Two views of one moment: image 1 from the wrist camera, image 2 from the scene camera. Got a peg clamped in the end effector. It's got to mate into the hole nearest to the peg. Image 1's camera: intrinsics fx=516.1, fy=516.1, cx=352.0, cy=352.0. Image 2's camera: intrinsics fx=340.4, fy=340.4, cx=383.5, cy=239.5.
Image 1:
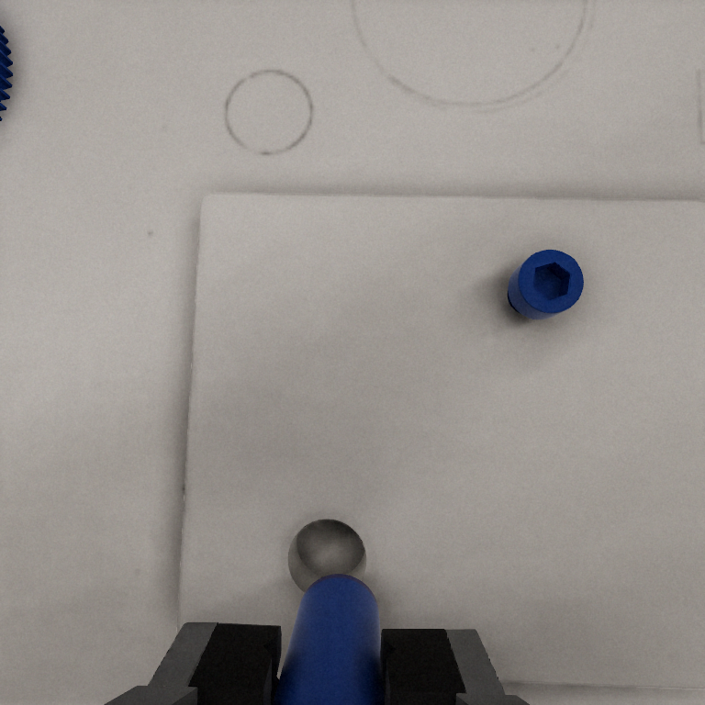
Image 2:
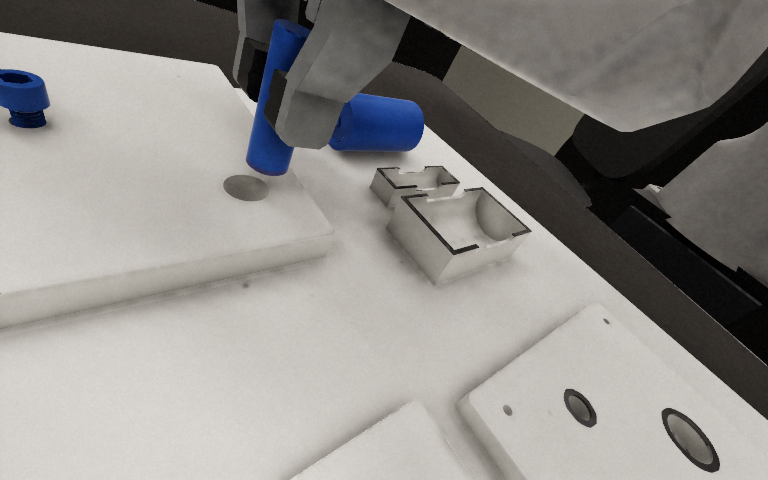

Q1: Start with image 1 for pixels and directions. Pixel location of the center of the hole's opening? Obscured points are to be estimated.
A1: (327, 559)
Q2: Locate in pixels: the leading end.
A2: (338, 613)
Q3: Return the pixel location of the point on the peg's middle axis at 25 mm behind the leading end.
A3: (331, 692)
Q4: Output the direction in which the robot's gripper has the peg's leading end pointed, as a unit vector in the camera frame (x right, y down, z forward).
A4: [0.02, 0.03, 1.00]
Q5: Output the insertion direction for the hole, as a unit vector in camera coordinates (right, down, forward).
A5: [0.02, 0.09, 1.00]
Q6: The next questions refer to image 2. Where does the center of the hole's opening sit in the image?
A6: (247, 187)
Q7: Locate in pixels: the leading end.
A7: (267, 164)
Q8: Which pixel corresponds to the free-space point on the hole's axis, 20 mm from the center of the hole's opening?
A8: (253, 141)
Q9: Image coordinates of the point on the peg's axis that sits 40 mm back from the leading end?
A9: (291, 62)
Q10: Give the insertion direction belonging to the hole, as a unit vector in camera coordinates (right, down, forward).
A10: [-0.35, 0.71, 0.61]
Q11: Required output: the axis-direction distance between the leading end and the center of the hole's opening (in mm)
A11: 8.0 mm
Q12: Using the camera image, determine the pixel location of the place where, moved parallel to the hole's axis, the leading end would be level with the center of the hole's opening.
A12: (264, 181)
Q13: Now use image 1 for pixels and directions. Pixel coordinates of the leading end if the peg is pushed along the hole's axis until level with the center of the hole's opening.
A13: (340, 598)
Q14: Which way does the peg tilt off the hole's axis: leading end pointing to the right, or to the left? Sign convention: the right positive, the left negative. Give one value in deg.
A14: -1
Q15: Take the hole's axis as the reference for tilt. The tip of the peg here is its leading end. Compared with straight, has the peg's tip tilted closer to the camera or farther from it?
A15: Closer to the camera.
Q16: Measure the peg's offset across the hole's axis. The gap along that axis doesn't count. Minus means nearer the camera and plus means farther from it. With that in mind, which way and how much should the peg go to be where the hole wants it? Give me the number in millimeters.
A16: -7.5 mm
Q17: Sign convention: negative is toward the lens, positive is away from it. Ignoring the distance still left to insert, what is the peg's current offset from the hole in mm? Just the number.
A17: 7.5
